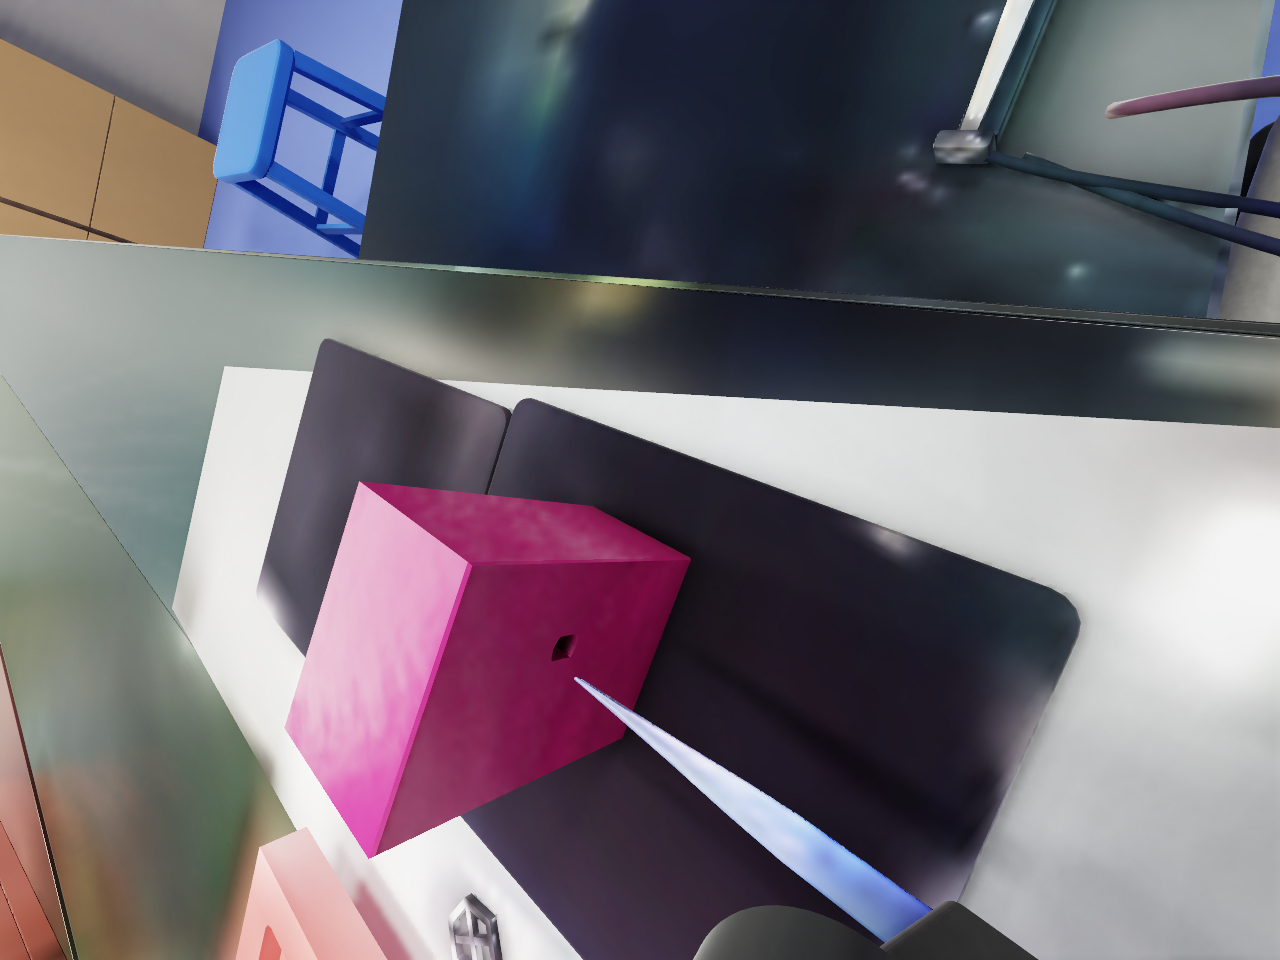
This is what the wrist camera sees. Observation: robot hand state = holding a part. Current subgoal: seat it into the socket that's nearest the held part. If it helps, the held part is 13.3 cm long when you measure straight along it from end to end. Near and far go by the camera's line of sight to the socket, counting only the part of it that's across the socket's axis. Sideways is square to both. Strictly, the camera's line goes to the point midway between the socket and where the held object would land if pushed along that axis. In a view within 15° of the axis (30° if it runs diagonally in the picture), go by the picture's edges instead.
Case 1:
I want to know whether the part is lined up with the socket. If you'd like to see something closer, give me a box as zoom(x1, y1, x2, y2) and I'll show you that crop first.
zoom(450, 580, 730, 860)
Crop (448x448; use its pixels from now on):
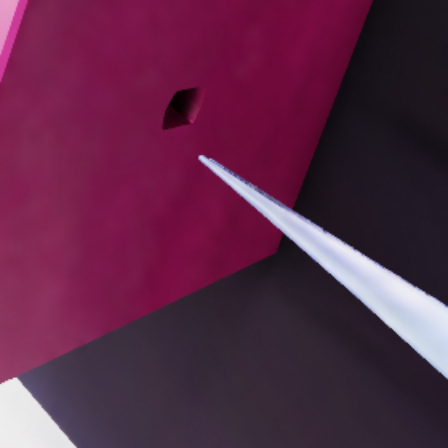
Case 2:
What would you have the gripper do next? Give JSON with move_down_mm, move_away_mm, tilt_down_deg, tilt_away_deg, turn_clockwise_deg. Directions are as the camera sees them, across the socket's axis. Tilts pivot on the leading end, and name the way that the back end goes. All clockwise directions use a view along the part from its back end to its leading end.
{"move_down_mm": -3.4, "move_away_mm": 4.0, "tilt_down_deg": 1, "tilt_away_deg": -10, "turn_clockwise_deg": 0}
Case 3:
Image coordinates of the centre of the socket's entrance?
(183, 107)
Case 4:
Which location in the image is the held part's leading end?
(205, 158)
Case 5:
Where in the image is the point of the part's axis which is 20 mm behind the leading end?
(331, 253)
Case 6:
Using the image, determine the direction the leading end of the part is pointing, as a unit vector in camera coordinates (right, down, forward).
[-0.81, -0.42, 0.42]
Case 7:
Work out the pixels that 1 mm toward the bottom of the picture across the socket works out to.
7.5
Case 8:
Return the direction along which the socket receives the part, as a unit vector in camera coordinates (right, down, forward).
[-0.75, -0.34, 0.56]
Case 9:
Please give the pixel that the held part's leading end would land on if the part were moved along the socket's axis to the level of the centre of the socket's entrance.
(155, 119)
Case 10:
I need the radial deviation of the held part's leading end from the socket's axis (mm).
5.3
